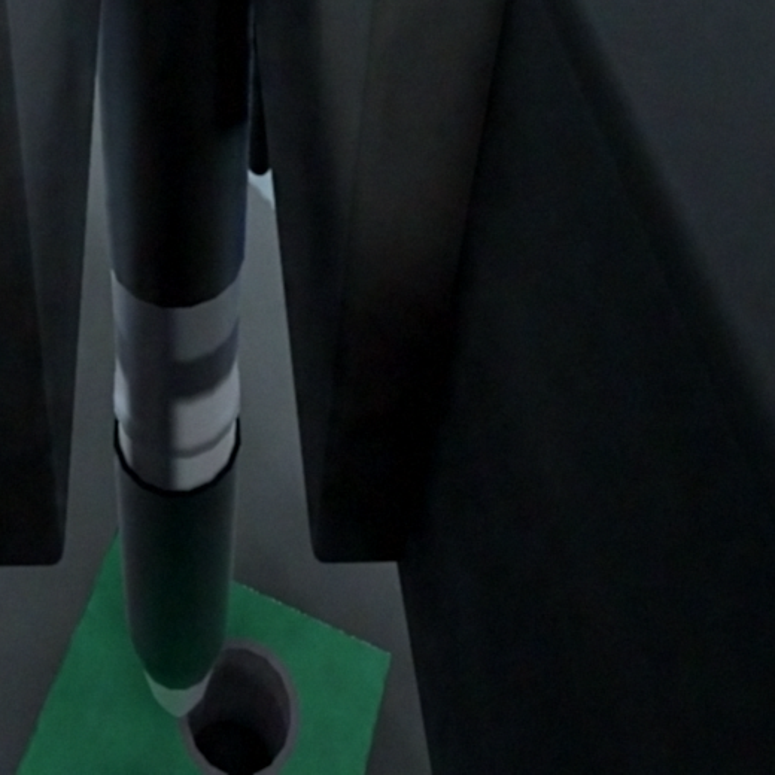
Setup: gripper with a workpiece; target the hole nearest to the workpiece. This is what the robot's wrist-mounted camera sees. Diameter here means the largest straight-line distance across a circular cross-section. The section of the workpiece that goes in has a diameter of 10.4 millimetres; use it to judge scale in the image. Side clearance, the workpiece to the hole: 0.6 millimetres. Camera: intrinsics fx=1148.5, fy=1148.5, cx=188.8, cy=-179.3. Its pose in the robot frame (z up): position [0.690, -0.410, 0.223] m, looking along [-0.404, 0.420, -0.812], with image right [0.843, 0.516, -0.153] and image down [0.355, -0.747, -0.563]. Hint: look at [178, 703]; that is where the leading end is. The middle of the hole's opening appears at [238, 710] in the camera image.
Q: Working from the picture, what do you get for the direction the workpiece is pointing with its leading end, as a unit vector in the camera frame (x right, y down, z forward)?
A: [0.00, 0.85, 0.53]
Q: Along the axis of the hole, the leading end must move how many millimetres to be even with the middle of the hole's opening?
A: Unclear from nearly end-on: roughly 0 to 7 mm. A side view would settle it.
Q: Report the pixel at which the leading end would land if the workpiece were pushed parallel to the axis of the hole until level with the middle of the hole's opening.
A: [177, 714]
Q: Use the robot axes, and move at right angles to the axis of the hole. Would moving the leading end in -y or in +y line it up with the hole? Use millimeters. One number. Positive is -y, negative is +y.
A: -3.8
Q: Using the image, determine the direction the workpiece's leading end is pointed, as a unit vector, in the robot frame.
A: [0.09, -0.41, -0.91]
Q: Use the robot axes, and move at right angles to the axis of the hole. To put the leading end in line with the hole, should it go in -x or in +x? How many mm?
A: +x, 5.5 mm
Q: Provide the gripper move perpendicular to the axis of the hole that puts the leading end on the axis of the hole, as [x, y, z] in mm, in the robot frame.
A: [5.5, 3.8, -1.3]
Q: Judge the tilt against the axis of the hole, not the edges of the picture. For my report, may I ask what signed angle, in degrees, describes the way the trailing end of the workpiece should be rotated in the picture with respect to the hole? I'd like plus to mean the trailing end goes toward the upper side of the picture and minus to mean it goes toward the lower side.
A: -7°
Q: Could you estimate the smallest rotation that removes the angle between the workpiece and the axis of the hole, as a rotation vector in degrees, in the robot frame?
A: [6, 5, -2]
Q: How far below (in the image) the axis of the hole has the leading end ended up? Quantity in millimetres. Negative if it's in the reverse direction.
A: +0.4
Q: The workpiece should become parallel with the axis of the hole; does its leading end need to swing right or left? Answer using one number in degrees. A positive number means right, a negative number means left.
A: -1
